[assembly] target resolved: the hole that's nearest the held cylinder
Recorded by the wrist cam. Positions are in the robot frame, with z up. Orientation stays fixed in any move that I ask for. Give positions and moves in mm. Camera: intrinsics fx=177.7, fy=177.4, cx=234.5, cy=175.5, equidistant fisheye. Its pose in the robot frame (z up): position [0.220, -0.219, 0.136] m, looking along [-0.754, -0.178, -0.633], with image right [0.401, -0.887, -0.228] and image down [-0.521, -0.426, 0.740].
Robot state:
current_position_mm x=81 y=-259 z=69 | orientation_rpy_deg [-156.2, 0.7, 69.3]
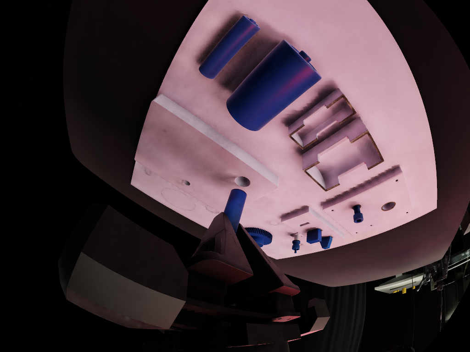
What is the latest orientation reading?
[-156.2, 0.7, 69.3]
